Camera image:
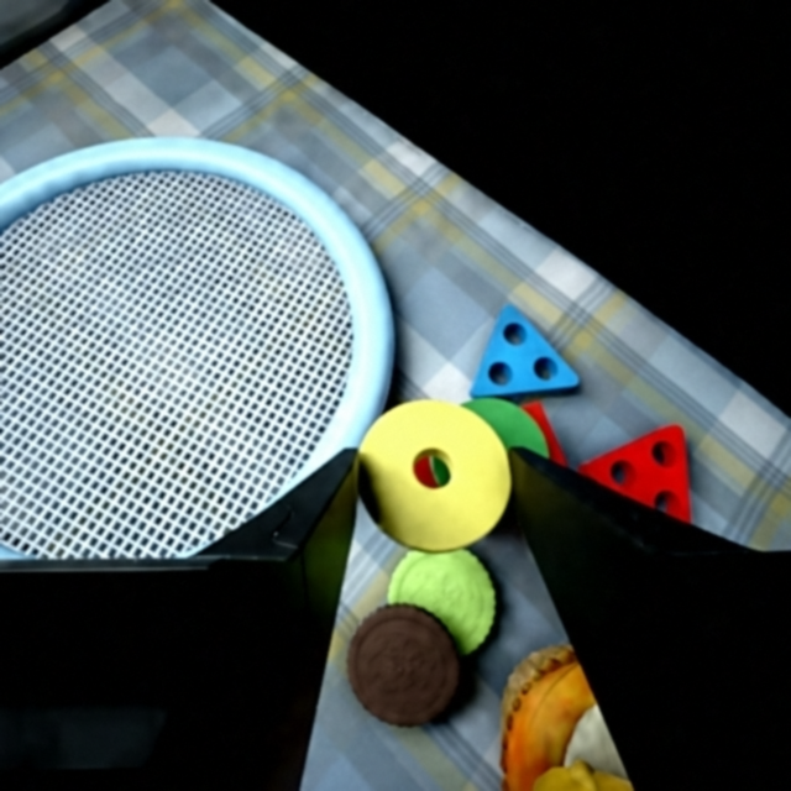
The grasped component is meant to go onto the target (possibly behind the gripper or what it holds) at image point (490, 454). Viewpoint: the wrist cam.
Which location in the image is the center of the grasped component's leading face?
(431,475)
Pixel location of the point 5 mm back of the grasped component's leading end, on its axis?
(432,470)
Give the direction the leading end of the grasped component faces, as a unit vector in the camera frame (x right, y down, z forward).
[-0.02, 0.48, 0.88]
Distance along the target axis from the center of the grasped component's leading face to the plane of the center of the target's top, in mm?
24 mm
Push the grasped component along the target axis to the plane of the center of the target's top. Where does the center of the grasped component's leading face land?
(423,478)
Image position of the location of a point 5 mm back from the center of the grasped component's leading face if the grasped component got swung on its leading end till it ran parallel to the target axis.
(433,475)
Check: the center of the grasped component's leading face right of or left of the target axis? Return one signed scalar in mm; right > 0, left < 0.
-25
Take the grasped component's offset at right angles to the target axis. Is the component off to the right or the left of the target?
It's off to the left.
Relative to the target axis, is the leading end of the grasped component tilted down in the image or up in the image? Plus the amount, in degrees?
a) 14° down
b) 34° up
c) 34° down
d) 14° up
a
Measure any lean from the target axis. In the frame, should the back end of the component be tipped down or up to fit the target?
down
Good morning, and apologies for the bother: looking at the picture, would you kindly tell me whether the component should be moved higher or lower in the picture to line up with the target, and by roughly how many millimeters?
Higher, by 9 mm
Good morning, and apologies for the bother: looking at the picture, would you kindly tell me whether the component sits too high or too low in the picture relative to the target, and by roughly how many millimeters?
Too low, by 9 mm
